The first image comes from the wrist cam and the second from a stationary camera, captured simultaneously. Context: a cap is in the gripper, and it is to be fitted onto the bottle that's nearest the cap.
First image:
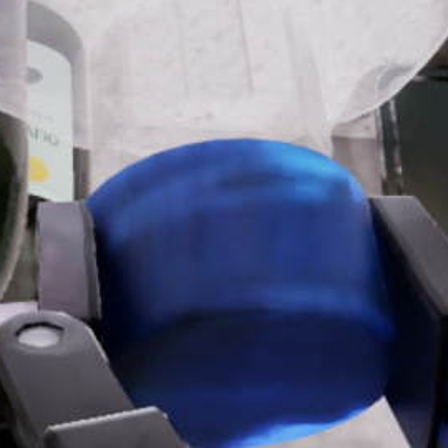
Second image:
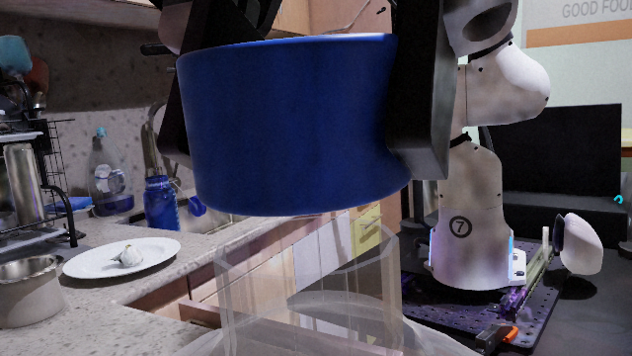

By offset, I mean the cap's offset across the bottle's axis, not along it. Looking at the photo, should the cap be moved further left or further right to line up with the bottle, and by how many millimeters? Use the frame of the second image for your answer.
Further left, 0.9 mm
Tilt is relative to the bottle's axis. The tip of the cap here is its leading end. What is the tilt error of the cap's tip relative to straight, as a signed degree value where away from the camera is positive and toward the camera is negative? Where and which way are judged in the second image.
+3°
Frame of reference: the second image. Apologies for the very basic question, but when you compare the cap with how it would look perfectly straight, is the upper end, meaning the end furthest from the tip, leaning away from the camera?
No
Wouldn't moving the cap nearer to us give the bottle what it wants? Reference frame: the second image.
Yes
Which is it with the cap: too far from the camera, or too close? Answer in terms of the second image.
Too far from the camera, 2.3 mm.
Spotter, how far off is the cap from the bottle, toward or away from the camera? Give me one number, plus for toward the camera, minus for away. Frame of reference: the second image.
-2.3 mm
